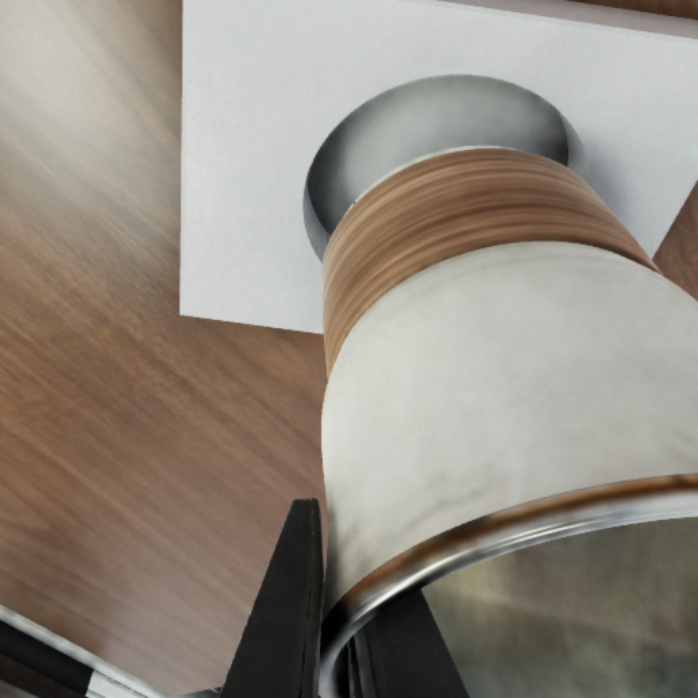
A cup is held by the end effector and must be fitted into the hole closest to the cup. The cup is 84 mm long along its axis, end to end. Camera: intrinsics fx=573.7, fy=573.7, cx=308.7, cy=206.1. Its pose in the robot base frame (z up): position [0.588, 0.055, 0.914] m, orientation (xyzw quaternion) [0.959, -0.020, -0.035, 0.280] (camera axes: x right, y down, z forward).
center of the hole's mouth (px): [442, 210]
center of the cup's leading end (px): [457, 258]
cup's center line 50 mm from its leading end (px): [525, 434]
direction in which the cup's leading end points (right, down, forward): [-0.03, -0.55, 0.83]
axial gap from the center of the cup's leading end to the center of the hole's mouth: 9.0 mm
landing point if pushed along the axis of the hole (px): [451, 237]
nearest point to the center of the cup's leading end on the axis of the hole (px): [448, 230]
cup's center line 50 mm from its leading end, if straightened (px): [502, 431]
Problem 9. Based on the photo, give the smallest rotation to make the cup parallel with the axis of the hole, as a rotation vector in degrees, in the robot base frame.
[-1, -5, 0]
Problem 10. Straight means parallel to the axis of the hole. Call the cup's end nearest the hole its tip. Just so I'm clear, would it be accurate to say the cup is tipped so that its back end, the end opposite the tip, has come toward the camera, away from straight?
No
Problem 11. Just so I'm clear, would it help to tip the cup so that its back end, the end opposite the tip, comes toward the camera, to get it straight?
Yes
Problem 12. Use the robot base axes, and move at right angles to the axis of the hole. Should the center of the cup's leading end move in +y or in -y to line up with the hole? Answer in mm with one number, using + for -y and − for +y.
-8.5
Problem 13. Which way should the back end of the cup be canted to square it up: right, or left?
It should be canted left.
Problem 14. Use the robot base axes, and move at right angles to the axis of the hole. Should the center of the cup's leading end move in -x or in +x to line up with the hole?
-x
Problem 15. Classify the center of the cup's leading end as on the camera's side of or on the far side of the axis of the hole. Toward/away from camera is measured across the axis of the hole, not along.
far side
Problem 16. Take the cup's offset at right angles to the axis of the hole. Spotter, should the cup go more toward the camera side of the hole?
Yes
